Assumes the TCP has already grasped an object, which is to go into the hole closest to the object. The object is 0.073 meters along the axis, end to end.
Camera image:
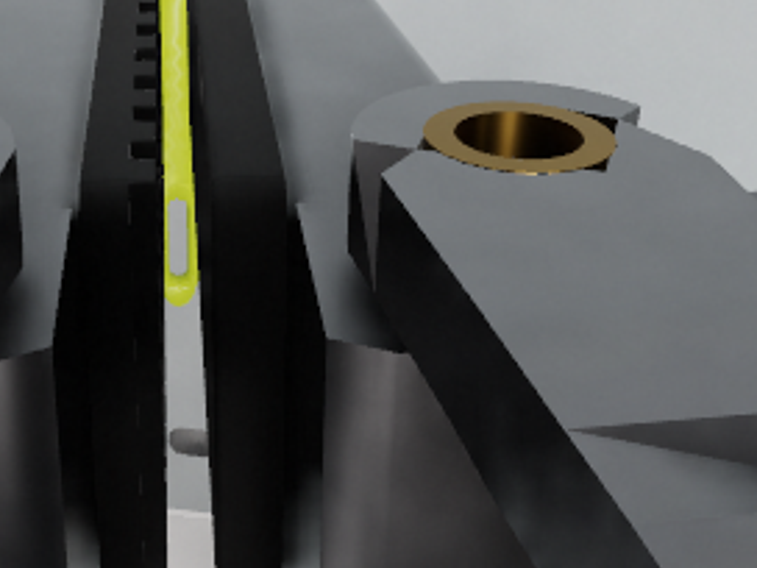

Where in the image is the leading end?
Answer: x=178, y=304
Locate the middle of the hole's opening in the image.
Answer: x=196, y=442
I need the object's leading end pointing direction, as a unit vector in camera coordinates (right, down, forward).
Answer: [0.00, 0.88, 0.47]
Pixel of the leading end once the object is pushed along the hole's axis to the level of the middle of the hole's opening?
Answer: x=146, y=454
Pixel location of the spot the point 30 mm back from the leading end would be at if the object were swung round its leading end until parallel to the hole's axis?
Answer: x=240, y=18
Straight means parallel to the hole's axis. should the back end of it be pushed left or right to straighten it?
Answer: right
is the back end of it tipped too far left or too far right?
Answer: left
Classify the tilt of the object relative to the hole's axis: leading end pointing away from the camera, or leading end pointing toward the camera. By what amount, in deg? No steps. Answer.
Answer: Away, 1 degree
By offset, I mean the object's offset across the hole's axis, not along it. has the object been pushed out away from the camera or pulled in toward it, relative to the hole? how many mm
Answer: pulled in toward the camera, 3.8 mm
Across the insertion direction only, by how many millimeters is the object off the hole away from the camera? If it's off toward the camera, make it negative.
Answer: -3.8 mm
